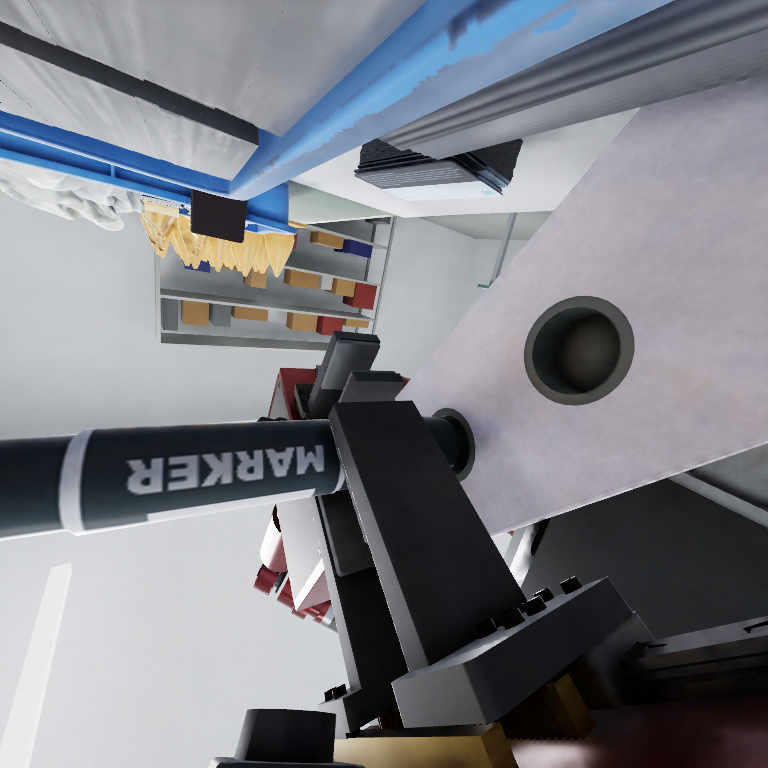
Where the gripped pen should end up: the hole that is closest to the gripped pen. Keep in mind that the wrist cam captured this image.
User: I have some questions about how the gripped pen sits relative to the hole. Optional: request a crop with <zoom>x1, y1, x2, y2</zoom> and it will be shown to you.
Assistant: <zoom>230, 280, 530, 580</zoom>
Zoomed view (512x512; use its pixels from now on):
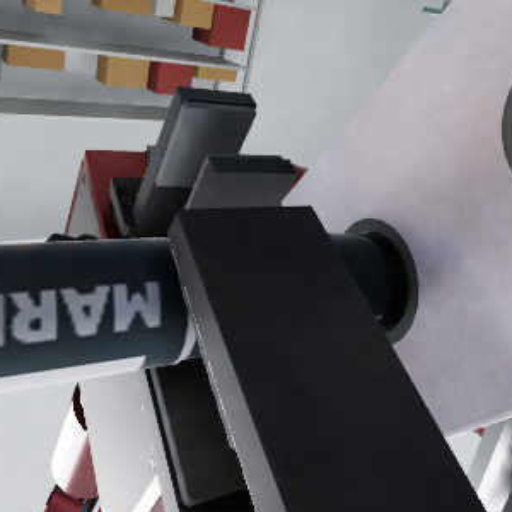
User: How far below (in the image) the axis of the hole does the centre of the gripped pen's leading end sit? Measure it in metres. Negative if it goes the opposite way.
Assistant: 0.000
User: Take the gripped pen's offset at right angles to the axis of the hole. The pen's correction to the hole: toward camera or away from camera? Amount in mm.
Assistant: Toward camera, 2 mm.
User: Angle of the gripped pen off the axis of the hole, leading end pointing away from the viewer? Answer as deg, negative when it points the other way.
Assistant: 1
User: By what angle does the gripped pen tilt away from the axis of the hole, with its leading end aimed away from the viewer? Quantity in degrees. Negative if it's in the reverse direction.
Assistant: 1
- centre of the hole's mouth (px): (371,281)
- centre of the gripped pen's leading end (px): (358,280)
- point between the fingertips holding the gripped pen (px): (216,275)
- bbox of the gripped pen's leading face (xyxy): [330, 234, 391, 327]
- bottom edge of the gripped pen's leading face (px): (365,328)
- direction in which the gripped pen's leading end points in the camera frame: [0.86, 0.02, 0.52]
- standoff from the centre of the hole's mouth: 0.002 m
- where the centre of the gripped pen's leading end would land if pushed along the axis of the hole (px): (365,279)
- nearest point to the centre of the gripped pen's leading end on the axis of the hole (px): (364,282)
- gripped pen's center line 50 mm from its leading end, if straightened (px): (152,300)
